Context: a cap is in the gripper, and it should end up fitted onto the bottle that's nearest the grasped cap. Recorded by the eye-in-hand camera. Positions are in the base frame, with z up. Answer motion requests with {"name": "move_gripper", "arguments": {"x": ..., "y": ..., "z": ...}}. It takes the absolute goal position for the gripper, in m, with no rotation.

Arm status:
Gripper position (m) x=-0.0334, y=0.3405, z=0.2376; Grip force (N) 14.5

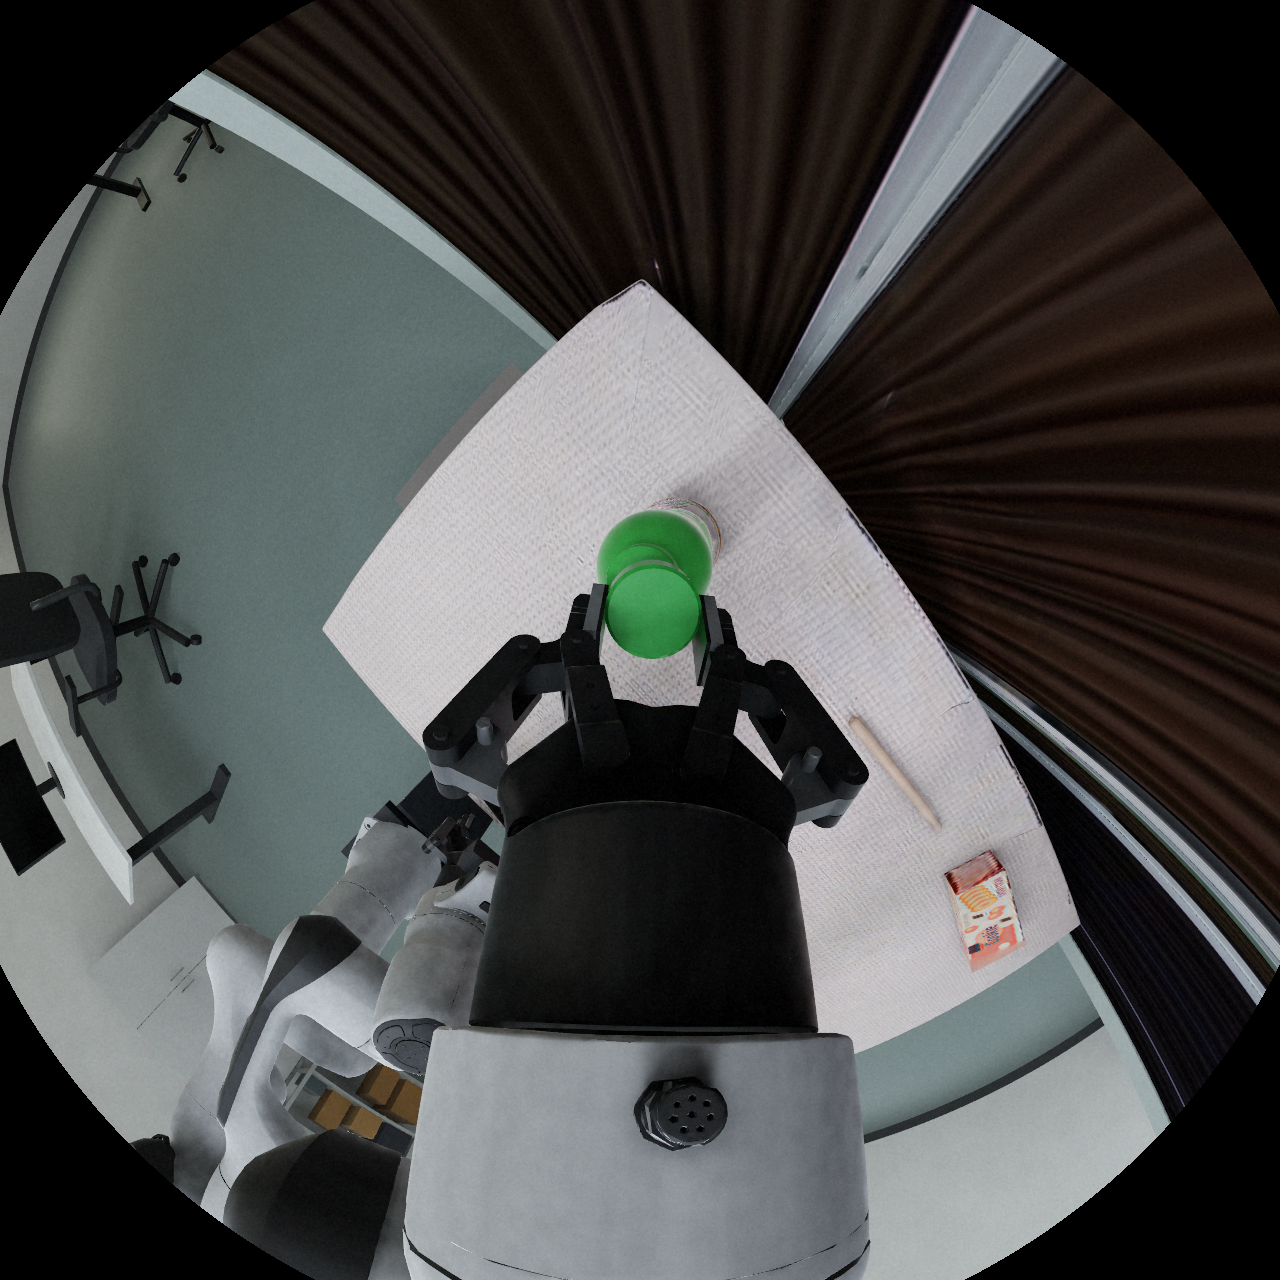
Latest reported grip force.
14.5 N

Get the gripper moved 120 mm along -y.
{"name": "move_gripper", "arguments": {"x": -0.0334, "y": 0.2205, "z": 0.2376}}
